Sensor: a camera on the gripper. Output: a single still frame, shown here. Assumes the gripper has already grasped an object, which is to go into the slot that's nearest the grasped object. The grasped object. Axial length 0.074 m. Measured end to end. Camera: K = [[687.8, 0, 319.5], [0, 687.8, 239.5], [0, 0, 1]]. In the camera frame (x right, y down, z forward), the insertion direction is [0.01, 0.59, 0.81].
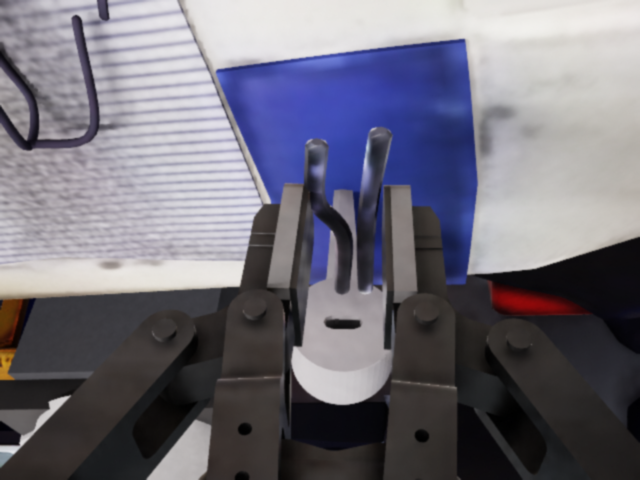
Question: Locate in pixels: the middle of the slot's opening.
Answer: (343,322)
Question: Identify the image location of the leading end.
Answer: (353,291)
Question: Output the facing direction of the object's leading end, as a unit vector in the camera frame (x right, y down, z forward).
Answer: [0.01, 0.56, 0.83]
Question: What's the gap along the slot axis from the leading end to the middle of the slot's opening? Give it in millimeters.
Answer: 19 mm
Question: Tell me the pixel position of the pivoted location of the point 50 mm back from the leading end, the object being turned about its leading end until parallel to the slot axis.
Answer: (359,188)
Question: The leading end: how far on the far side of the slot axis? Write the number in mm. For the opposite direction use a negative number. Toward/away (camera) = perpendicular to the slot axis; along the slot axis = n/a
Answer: 1
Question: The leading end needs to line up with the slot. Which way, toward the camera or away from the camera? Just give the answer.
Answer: toward
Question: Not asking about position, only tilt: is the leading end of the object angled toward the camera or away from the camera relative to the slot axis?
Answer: away
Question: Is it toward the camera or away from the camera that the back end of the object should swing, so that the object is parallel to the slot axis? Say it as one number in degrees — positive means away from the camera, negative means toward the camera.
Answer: 2.4
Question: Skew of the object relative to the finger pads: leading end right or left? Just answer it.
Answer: left
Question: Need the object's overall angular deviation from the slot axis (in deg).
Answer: 2.4 degrees
